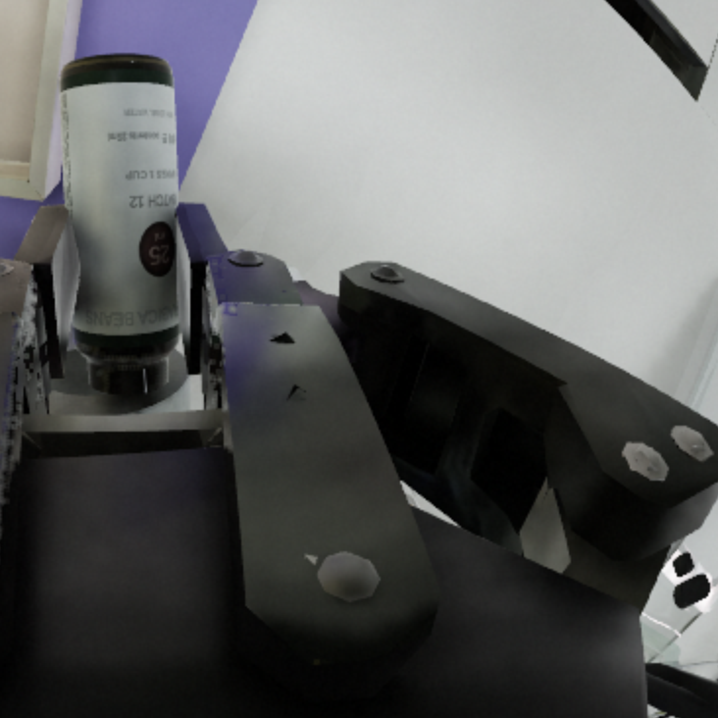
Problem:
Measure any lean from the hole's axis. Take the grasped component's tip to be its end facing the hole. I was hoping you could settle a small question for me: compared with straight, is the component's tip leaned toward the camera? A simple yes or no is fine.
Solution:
Yes

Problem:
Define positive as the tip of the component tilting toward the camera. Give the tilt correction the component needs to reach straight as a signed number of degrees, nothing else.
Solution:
-6

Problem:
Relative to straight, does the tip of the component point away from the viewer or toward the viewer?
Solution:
toward

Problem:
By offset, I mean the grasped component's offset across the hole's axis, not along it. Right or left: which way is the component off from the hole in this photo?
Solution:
It's off to the right.

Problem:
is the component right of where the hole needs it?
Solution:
yes

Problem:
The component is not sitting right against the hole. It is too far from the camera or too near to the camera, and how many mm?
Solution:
Too near to the camera, by 12.8 mm.
